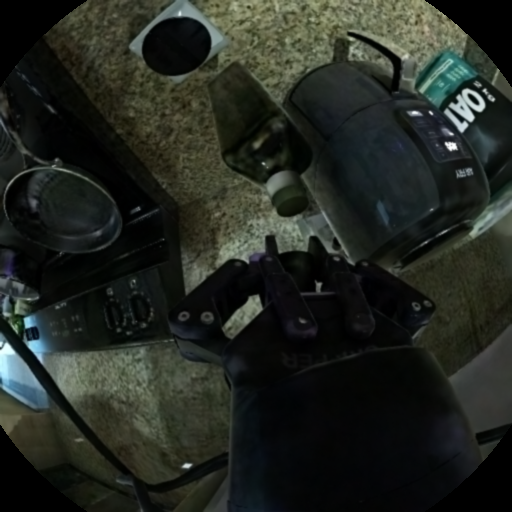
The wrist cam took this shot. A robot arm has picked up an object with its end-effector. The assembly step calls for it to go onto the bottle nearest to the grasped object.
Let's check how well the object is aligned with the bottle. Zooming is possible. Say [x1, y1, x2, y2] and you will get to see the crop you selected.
[180, 150, 340, 310]
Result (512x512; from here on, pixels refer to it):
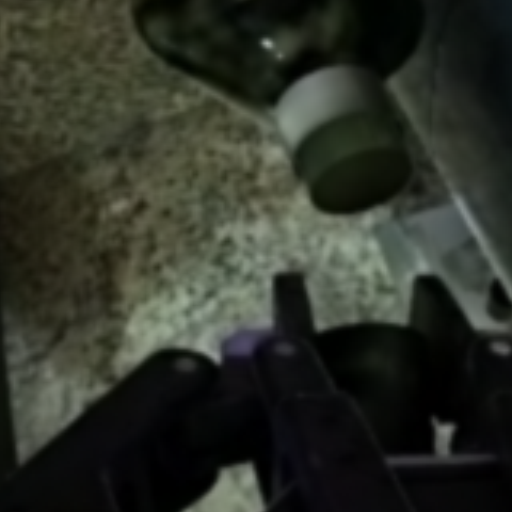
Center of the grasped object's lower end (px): (364, 347)
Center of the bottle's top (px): (362, 183)
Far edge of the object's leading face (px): (372, 367)
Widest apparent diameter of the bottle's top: 109 px
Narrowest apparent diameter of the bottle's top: 59 px
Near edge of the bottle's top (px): (352, 153)
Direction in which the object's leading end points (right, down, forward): [0.00, -0.93, 0.37]
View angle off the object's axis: 70°
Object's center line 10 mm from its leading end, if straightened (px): (376, 386)
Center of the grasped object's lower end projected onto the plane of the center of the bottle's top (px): (318, 216)
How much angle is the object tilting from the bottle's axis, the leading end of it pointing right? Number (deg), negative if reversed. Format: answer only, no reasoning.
14
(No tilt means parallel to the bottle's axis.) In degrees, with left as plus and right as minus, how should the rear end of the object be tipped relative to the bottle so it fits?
-14°
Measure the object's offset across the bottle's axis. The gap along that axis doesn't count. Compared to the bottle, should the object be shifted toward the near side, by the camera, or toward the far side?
Toward the near side, 7.4 mm.
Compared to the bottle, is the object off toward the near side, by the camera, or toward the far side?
Toward the far side, 7.4 mm.
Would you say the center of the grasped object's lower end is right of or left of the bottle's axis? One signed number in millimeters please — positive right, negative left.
-13.3
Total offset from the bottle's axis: 15.3 mm
